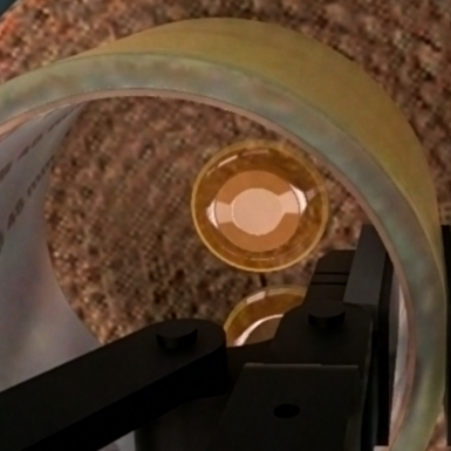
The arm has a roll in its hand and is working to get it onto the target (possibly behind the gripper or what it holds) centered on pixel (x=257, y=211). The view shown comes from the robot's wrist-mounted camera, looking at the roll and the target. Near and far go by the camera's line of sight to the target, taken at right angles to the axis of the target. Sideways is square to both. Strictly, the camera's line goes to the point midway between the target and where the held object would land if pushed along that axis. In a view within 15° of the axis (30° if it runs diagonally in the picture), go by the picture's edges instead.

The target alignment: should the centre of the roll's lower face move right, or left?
Right
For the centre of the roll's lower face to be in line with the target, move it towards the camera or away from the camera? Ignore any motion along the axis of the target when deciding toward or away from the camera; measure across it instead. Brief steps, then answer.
Leading end at [227, 228], target at [257, 211]
Gap along the axis ≈ 6.1 mm
Pushed straight on, it lands at [233, 219]
Its miss has a component of 17.8 px away from the camera
Scale that way ≈ 4.35 px/mm
Offset = 17.8 / 4.35 = 4.1 mm
Final answer: Towards
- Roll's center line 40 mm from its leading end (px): [176, 310]
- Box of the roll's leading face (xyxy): [15, 18, 437, 419]
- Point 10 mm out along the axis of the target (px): [248, 227]
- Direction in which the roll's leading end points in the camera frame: [0.00, -0.19, 0.98]
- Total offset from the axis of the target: 5.4 mm
